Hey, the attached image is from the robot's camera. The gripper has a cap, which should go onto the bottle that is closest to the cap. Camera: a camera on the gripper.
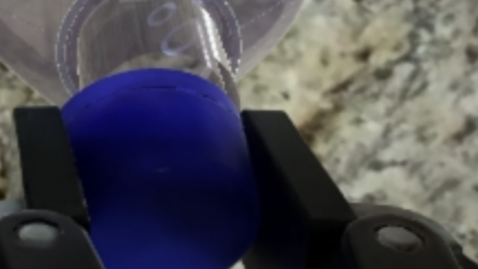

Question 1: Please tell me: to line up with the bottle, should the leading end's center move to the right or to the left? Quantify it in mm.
3 mm right
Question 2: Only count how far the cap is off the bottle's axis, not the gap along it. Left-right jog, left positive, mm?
-3 mm
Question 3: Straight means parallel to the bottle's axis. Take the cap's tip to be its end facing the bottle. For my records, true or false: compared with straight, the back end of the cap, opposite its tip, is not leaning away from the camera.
False
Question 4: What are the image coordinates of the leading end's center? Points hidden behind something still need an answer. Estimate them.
(144, 138)
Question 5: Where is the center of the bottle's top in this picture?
(160, 112)
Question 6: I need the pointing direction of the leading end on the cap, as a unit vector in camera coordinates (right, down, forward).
[-0.03, -0.63, 0.77]
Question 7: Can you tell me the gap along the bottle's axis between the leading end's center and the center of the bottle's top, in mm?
6
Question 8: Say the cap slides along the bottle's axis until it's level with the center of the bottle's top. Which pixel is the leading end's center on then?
(140, 118)
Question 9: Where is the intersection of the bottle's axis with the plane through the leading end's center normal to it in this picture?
(164, 132)
